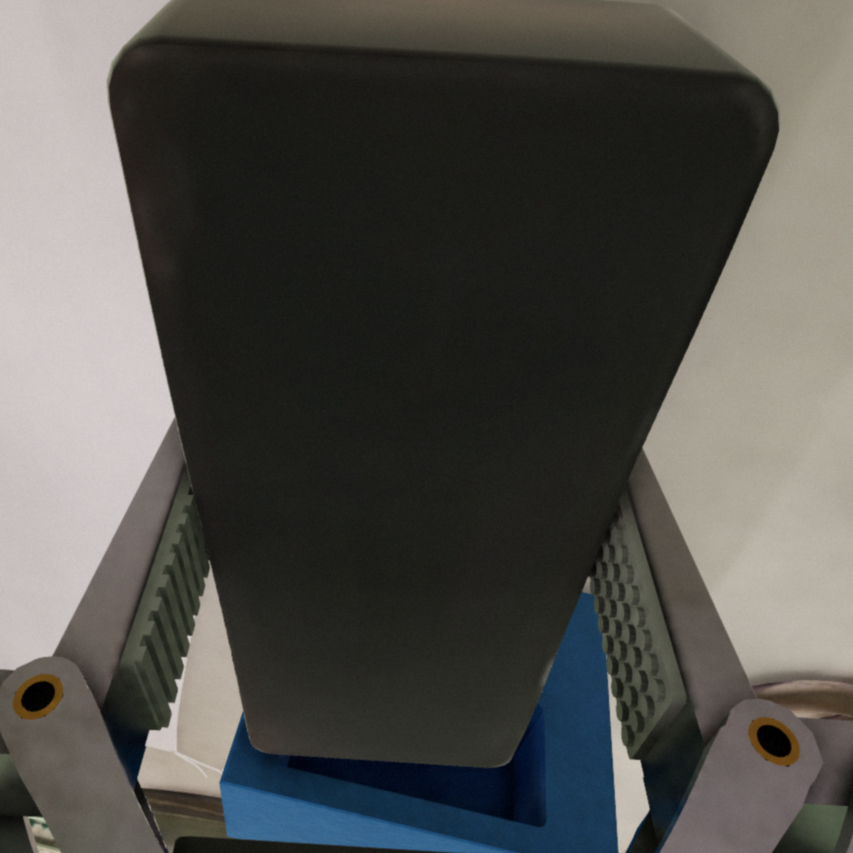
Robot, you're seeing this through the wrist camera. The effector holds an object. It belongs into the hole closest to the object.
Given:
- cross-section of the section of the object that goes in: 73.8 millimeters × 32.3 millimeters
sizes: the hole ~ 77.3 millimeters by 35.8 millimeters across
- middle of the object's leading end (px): (381, 708)
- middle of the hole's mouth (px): (418, 733)
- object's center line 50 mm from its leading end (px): (390, 618)
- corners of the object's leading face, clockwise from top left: (277, 653), (490, 666), (499, 770), (261, 755)
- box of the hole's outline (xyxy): [276, 650, 547, 828]
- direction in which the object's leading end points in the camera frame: [-0.03, 0.73, 0.69]
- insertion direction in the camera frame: [-0.10, 0.71, 0.70]
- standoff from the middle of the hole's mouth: 4 mm
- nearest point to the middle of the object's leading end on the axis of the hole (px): (420, 727)
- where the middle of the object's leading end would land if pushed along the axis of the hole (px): (380, 714)

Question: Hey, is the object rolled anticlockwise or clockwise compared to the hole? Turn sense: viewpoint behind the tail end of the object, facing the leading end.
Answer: anticlockwise

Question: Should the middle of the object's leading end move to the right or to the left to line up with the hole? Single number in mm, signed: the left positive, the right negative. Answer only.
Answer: -12

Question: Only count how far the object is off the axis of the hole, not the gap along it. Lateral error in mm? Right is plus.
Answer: -12 mm

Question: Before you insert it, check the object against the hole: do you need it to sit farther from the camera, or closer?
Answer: Closer
